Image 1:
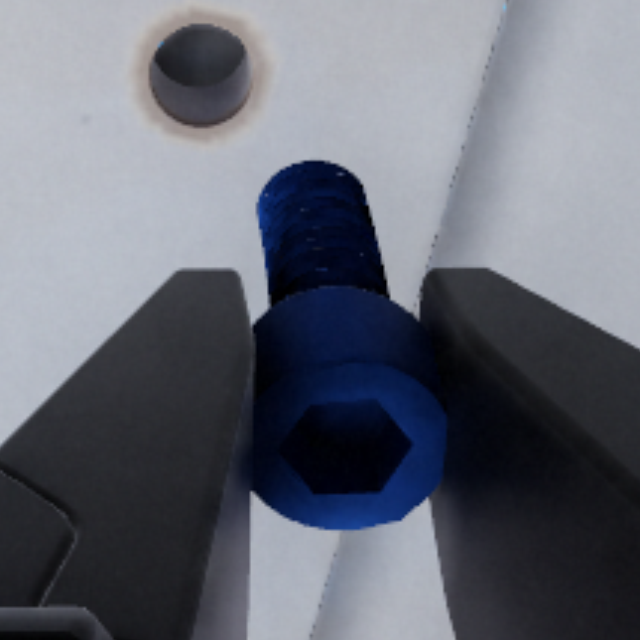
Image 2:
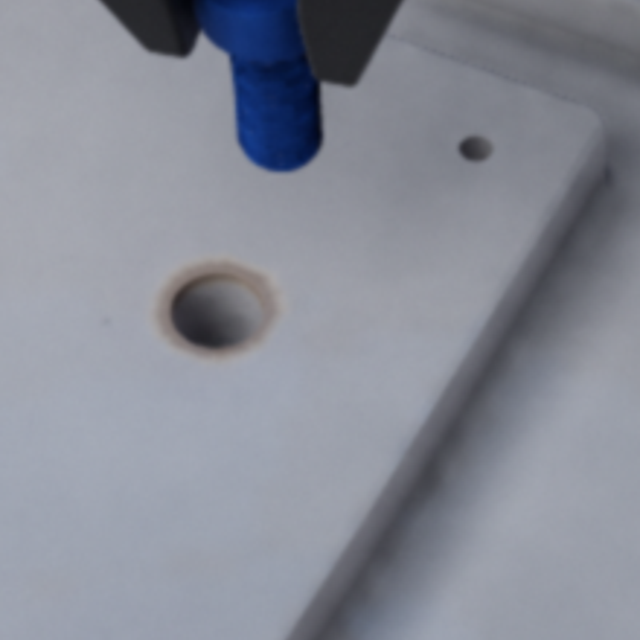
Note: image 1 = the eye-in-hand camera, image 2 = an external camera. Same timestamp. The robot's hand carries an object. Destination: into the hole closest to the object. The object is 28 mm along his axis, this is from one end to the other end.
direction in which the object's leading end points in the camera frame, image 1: [0.01, -0.45, 0.89]
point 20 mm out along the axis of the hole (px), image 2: [209, 174]
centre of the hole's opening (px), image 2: [216, 309]

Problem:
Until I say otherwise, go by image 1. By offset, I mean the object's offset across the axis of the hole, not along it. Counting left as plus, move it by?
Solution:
7.0 mm

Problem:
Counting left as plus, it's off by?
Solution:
-7.0 mm

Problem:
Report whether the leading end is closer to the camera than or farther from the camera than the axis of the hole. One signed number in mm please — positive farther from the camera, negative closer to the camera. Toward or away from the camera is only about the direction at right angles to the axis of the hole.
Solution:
1.5

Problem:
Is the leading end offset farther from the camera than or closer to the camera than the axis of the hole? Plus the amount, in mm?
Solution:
1.5 mm farther
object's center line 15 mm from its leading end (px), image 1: [328, 320]
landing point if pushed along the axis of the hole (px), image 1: [283, 79]
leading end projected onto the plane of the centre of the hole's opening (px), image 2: [287, 324]
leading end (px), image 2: [280, 137]
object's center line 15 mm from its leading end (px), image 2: [269, 41]
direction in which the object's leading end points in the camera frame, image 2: [0.13, 0.54, 0.83]
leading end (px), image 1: [311, 204]
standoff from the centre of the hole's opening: 27.4 mm
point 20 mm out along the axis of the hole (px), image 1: [209, 162]
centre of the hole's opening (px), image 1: [201, 76]
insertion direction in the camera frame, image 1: [-0.01, -0.35, 0.94]

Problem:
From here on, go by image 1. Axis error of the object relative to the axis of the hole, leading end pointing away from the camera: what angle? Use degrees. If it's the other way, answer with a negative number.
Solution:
-6

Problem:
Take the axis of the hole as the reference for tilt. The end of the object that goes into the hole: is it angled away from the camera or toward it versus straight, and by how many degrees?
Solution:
Toward the camera, 6°

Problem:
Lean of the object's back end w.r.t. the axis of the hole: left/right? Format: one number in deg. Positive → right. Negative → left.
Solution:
-2

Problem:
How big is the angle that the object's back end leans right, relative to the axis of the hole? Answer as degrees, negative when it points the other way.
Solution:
-2

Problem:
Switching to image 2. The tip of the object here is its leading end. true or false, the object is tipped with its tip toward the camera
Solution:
false

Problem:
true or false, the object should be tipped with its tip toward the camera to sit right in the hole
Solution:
true
